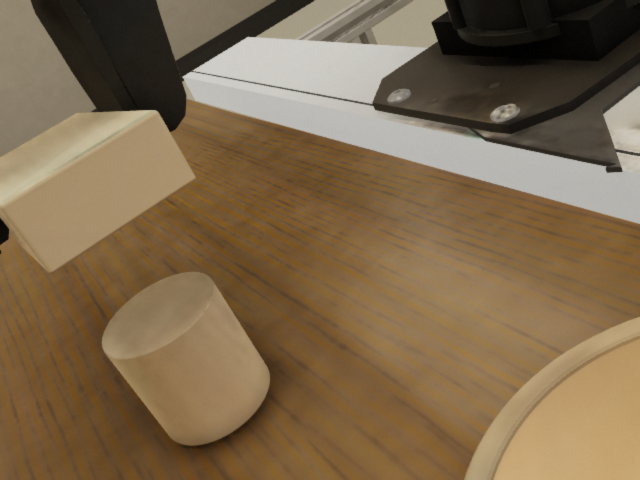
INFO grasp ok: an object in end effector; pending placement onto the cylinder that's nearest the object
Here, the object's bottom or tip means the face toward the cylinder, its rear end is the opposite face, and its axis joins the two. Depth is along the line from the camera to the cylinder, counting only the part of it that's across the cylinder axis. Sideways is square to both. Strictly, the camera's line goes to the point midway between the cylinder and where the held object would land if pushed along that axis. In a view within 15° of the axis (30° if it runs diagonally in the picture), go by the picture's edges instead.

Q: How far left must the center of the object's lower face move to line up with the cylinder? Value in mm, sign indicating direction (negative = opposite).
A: 0.3
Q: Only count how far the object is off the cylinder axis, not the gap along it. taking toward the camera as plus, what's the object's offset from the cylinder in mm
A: +1.8 mm
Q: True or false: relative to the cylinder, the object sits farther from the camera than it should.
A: False
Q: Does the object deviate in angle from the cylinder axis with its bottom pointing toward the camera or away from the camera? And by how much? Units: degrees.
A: Toward, 5°
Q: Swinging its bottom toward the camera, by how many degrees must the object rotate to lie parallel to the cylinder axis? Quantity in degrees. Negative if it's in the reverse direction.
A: -5
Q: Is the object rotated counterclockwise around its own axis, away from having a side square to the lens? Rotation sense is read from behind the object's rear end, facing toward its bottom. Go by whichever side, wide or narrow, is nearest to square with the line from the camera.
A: Yes
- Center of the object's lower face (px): (86, 206)
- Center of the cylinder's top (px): (156, 312)
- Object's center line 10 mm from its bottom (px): (59, 166)
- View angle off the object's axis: 78°
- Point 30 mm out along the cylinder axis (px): (85, 207)
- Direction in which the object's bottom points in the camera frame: [0.43, 0.81, 0.39]
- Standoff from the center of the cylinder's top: 30.4 mm
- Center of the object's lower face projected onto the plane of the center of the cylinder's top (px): (160, 314)
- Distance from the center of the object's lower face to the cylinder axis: 1.8 mm
